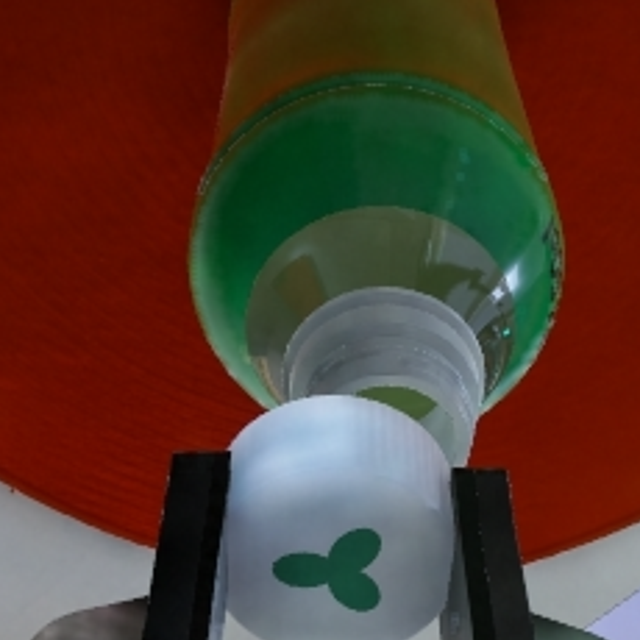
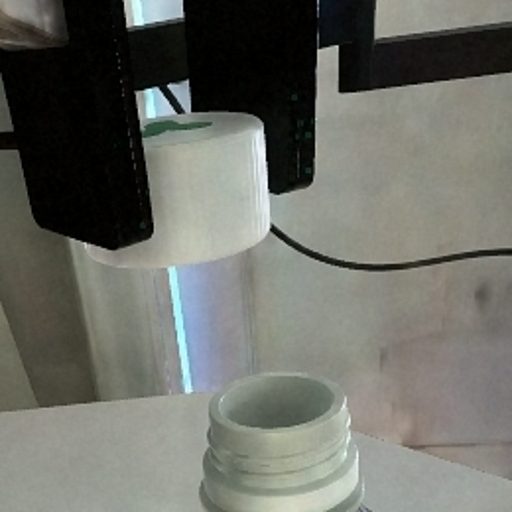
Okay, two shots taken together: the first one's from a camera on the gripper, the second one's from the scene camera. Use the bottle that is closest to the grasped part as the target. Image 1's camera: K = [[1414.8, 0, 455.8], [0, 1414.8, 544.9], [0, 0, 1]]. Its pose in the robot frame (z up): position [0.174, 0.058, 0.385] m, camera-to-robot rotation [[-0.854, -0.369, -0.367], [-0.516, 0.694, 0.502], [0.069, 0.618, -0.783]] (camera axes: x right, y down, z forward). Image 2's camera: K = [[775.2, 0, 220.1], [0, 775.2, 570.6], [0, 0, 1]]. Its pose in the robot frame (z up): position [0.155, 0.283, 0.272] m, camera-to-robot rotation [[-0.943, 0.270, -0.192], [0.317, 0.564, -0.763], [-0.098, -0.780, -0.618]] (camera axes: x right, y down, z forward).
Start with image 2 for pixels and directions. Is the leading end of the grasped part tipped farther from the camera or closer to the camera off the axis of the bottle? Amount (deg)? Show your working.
If it were straight, the grasped part would be seen about 75° from end-on
It's seen about 75° from end-on
Its back end leans 75 - 75 = 0°
Answer: 0°

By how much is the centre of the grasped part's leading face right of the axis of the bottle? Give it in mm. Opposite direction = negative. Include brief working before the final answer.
Leading end at (178, 240), bottle at (275, 400)
Gap along the axis ≈ 28.7 mm
Pushed straight on, it lands at (198, 400)
Its miss has a component of 77.1 px left
Scale that way ≈ 5.4 px/mm
Offset = 77.1 / 5.4 = 14.3 mm
Answer: -14.3

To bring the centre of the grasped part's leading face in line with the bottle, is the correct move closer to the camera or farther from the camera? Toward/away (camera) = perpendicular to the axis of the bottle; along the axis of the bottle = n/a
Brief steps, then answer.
Image 2: leading end at (178, 240), bottle at (275, 400)
Image 1: leading end at (335, 492), bottle at (387, 445)
Let g be the gap along the axis, d the offset away from image 2's camera, and s the offset to the right in image 2
s ≈ -14.3 mm
In image 2 it looks 26.8 mm out along the axis: 0.9 g + 0.44 d + 0.02 s = 26.8
In image 1 it looks 5.6 mm out along the axis: 0.56 g - 0.54 d + 0.63 s = 5.6
Solving: g = 28.7 mm, d = 2.8 mm
Answer: closer
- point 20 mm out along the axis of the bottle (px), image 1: (392, 526)
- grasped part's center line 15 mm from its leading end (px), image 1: (335, 564)
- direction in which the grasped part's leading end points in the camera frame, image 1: [-0.07, -0.61, 0.79]
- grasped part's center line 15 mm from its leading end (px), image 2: (165, 137)
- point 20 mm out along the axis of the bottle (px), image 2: (269, 290)
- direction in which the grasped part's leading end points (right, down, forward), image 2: [0.10, 0.78, 0.61]
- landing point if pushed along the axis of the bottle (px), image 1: (334, 375)

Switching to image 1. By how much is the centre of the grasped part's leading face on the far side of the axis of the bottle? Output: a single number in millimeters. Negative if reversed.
-12.5

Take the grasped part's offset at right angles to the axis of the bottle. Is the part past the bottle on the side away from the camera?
No
